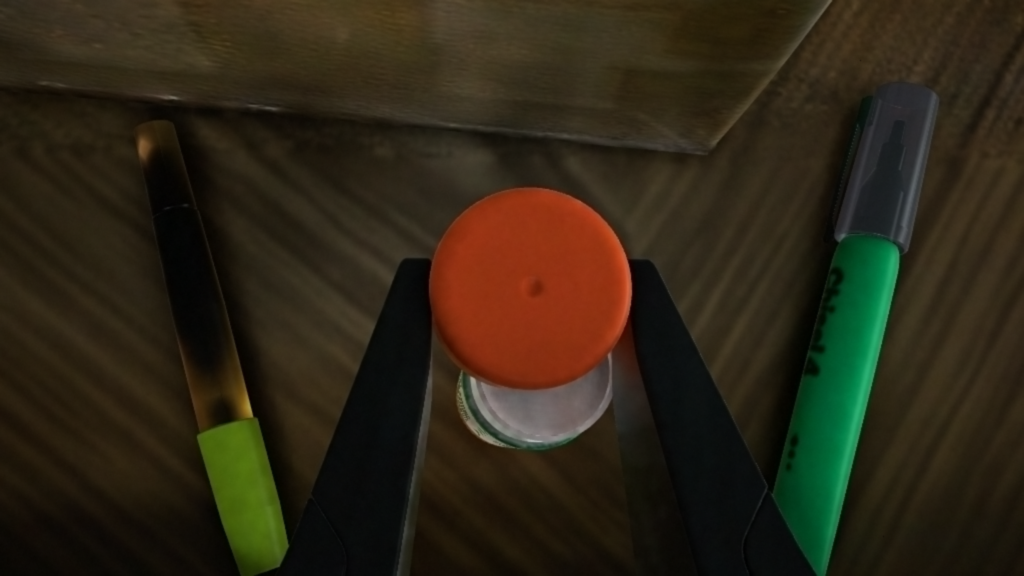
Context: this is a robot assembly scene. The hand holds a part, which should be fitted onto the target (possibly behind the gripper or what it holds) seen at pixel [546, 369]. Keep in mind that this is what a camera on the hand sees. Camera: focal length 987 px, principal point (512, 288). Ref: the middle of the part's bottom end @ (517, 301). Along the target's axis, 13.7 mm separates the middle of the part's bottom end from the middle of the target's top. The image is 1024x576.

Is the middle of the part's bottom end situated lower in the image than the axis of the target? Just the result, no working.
no
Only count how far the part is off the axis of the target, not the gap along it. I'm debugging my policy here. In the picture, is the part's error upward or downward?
Upward
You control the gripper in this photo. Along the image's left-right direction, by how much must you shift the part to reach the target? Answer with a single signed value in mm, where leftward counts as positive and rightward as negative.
-5.6 mm
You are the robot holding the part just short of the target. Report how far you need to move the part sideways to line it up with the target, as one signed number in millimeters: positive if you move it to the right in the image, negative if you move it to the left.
+5.6 mm
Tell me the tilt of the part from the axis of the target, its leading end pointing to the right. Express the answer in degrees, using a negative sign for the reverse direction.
0
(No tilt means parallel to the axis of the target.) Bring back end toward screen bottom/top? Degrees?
Toward screen top, 3°
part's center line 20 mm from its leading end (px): (530, 289)
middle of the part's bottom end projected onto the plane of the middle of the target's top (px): (511, 313)
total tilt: 3°
